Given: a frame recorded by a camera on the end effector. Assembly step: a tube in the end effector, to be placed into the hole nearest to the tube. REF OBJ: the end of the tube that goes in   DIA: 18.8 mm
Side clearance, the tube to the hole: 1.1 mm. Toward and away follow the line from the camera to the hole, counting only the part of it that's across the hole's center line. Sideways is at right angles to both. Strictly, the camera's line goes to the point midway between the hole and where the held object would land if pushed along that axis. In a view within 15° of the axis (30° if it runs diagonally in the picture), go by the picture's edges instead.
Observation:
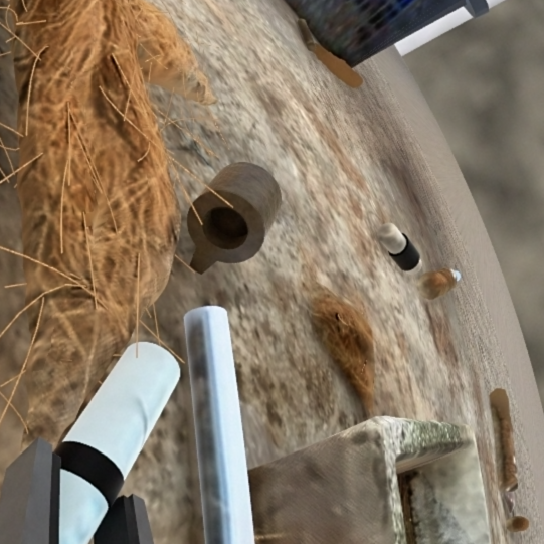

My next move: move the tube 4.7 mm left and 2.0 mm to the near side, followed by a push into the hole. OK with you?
Yes. It's already straight, so go ahead.
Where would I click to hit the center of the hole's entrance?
(224, 228)
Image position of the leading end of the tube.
(152, 365)
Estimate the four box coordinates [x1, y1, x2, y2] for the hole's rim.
[202, 206, 248, 249]
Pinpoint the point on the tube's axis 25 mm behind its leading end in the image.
(117, 421)
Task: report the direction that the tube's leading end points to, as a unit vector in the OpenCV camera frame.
[0.39, -0.51, 0.77]
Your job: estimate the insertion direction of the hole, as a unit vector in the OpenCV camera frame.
[0.41, -0.51, 0.75]
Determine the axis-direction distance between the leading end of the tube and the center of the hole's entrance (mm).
86.5 mm
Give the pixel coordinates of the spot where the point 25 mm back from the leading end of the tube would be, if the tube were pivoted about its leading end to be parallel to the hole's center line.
(115, 421)
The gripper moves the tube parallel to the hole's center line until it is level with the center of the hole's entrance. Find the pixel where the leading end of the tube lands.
(231, 237)
